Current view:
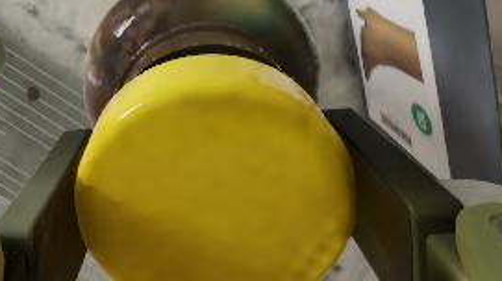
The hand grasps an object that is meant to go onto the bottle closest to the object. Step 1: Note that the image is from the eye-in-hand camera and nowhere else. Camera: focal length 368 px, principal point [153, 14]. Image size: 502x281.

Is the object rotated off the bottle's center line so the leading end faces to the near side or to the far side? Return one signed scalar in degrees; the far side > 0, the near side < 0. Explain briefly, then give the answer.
If it were straight, the object would be seen about 34° from end-on
It's seen about 38° from end-on
Its back end leans 38 - 34 = 4° to the far side, so its leading end points to the near side
So: -4
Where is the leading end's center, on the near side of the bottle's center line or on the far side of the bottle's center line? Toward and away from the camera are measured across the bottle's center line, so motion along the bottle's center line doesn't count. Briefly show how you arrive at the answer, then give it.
Leading end at [207, 166], bottle at [207, 139]
Gap along the axis ≈ 6.5 mm
Pushed straight on, it lands at [205, 150]
Its miss has a component of 11.4 px to the far side
Scale that way ≈ 3.63 px/mm
Offset = 11.4 / 3.63 = 3.1 mm
So: Far side
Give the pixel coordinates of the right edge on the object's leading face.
[332, 152]
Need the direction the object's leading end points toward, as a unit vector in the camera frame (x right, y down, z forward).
[0.05, -0.26, 0.96]
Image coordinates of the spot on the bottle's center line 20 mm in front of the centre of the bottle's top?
[216, 192]
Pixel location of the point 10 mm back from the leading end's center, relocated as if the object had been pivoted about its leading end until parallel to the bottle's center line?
[212, 195]
